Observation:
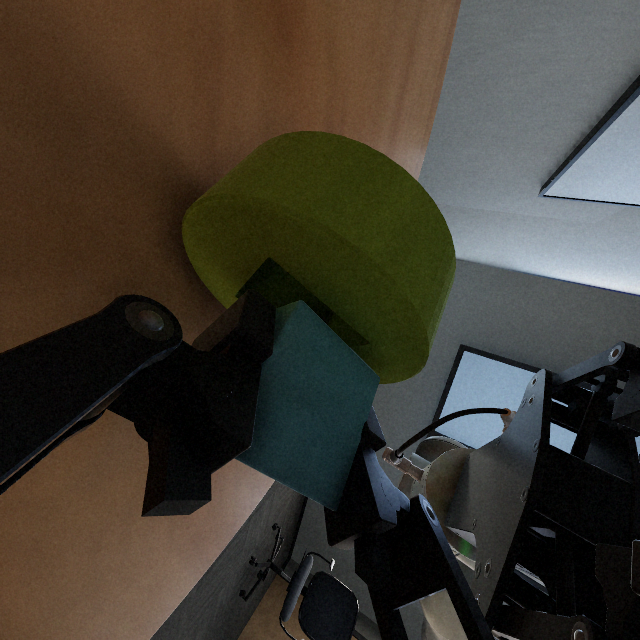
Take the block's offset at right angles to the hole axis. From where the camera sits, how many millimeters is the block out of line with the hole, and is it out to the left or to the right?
6.8 mm, to the right

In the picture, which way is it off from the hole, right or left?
right

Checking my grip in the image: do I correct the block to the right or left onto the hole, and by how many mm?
Left, 6.8 mm

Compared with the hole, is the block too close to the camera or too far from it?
Too far

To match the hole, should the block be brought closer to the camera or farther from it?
Closer

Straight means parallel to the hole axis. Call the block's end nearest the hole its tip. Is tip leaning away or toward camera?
away

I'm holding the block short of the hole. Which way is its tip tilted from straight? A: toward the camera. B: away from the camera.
B

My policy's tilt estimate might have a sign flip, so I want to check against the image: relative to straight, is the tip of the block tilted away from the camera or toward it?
The tip is tilted away from the camera.

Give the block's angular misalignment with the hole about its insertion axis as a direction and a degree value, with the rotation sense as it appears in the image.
clockwise 9 deg

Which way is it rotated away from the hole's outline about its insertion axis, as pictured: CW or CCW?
CW

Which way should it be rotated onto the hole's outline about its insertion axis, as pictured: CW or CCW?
CCW

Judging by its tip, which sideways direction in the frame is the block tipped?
Left

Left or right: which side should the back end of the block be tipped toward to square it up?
Left

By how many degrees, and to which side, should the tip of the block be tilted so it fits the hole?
2° to the right
